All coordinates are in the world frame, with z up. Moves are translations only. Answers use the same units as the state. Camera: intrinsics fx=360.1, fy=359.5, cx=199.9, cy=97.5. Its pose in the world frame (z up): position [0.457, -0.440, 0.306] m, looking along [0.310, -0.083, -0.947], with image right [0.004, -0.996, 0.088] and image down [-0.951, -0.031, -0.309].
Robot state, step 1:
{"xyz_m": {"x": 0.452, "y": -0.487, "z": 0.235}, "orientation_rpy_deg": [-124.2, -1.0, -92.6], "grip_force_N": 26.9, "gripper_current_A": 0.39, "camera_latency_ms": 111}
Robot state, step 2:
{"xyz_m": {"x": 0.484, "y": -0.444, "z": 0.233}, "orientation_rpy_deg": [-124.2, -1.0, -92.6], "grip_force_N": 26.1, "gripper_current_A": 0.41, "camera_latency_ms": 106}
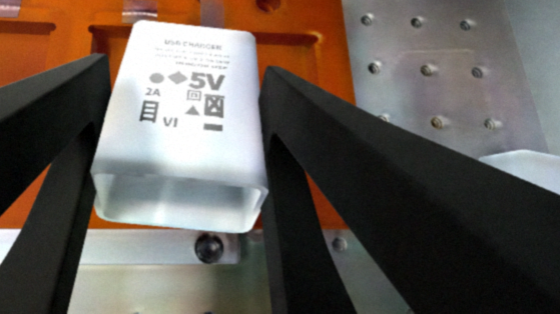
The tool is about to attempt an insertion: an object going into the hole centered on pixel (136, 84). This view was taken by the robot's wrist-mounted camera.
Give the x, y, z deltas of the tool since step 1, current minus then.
{"x": 0.032, "y": 0.043, "z": -0.002}
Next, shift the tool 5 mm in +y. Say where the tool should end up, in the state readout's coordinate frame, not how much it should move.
{"x": 0.484, "y": -0.439, "z": 0.233}
